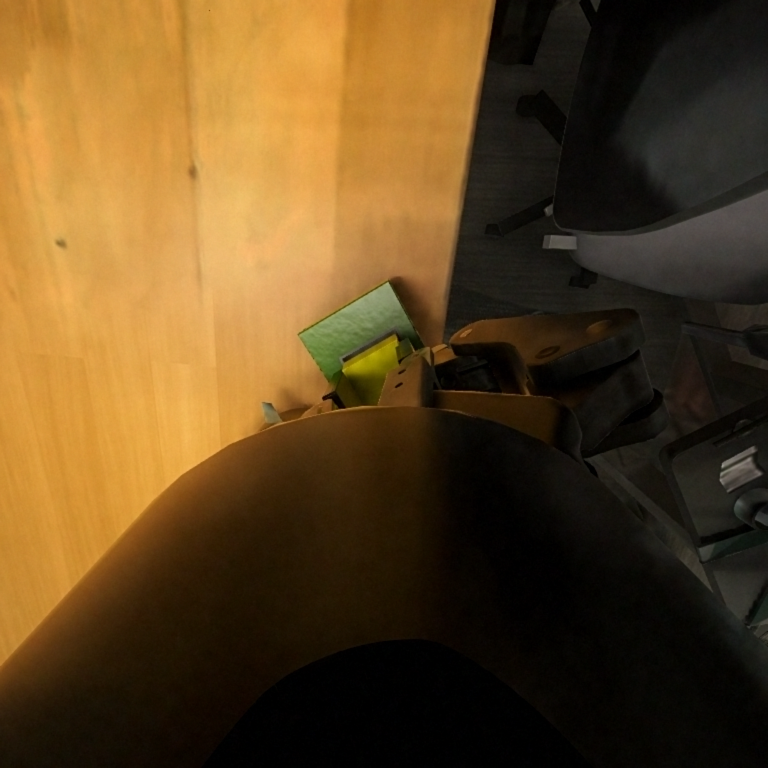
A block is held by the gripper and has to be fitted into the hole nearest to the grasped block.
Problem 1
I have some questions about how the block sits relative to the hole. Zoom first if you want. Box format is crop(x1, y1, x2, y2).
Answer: crop(310, 280, 470, 440)
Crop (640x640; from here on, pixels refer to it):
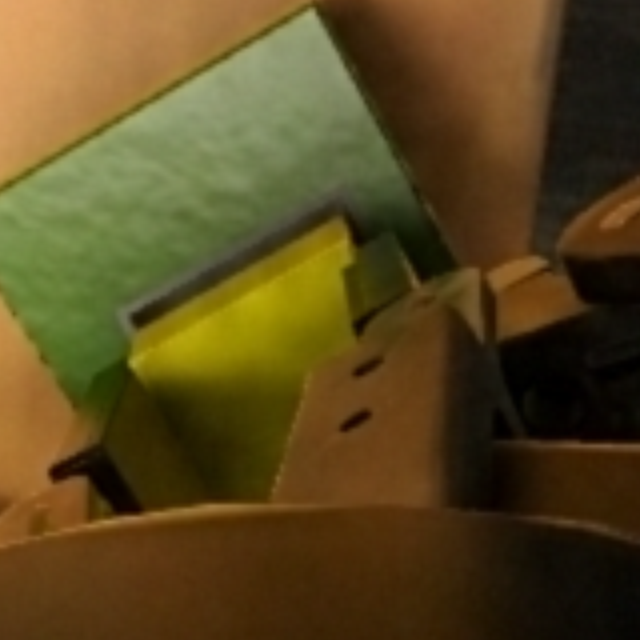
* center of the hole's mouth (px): (283, 355)
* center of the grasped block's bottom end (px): (283, 363)
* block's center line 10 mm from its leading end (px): (284, 388)
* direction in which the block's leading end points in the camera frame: [-0.02, -0.34, 0.94]
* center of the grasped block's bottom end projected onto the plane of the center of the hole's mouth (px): (284, 351)

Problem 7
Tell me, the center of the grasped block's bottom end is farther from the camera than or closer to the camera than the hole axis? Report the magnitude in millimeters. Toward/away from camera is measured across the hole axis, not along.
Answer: closer, 0.6 mm

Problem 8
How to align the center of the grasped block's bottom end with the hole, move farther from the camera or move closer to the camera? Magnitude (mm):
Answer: farther, 0.6 mm

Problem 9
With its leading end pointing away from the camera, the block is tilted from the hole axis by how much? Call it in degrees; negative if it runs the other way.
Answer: -1

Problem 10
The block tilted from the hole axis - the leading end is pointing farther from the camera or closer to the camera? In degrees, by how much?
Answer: closer, 1°

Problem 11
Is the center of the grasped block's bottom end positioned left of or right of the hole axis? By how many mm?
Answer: right, 0.1 mm
